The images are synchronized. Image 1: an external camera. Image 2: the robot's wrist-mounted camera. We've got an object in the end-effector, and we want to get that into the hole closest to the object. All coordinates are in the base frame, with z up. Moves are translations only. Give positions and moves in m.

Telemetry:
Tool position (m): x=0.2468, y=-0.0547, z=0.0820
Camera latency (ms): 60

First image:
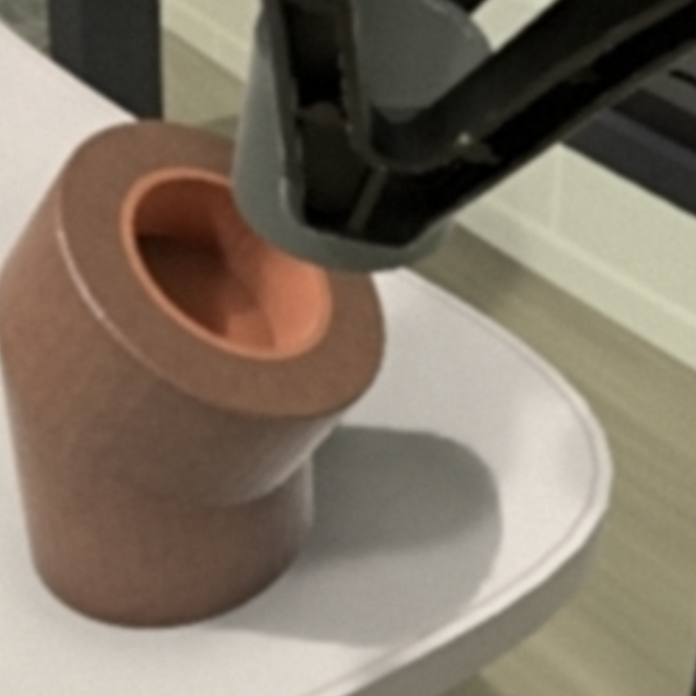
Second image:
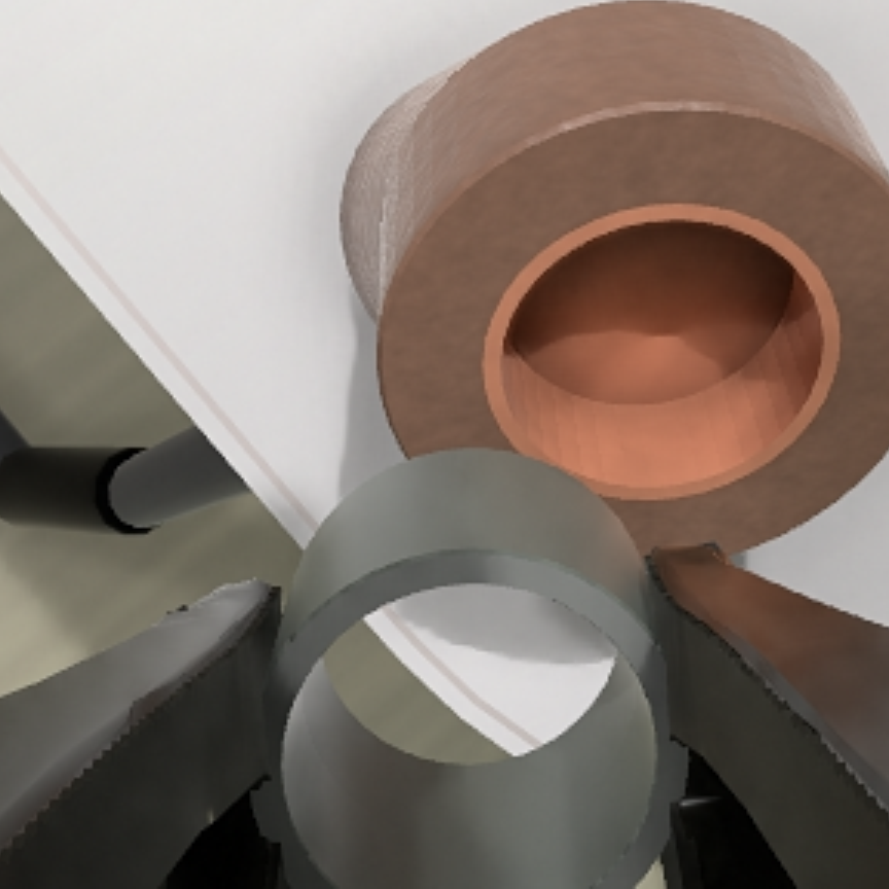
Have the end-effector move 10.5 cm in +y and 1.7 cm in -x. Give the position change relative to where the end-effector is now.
x=-0.0170, y=0.1050, z=0.0000
